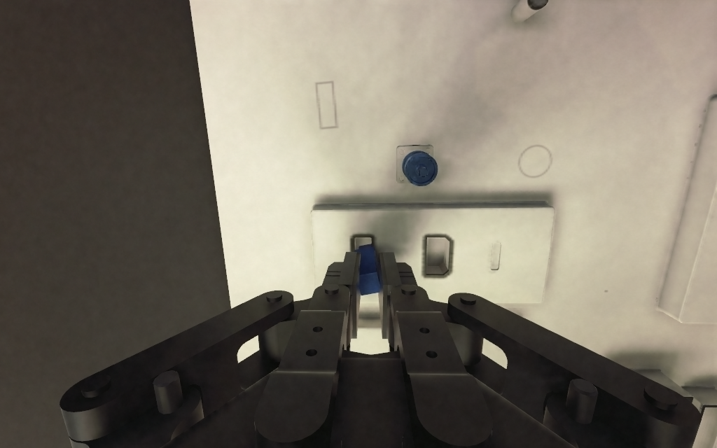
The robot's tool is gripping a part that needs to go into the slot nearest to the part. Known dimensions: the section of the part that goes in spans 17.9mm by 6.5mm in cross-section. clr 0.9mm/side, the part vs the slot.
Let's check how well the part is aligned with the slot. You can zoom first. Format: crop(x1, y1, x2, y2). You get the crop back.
crop(340, 210, 440, 310)
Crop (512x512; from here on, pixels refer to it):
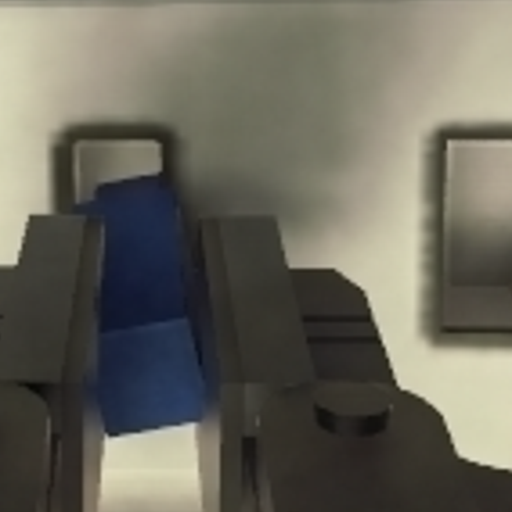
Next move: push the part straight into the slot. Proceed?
No. Turn the part 13.1° clockwise, as seen from its rear end. Shift the part 3.0 mm left and 1.9 mm to the near side. Then guide it straight in.
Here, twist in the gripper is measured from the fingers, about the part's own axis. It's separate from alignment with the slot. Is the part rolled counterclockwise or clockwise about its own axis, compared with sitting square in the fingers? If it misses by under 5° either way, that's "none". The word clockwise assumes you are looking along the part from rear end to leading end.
Counterclockwise
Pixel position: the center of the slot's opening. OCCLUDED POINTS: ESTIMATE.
(119, 239)
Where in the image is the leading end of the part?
(149, 261)
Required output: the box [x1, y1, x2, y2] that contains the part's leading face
[95, 170, 201, 350]
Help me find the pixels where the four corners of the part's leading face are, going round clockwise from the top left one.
(95, 184), (160, 170), (201, 337), (137, 350)
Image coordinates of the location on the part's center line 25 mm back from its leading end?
(147, 371)
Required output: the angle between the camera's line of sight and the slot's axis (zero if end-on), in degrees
21.4°
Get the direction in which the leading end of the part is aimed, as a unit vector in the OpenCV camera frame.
[0.03, -0.26, 0.96]
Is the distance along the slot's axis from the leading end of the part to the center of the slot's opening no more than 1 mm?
Yes
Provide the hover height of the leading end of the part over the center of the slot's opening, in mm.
0.7 mm
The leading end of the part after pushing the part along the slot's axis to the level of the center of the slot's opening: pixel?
(149, 258)
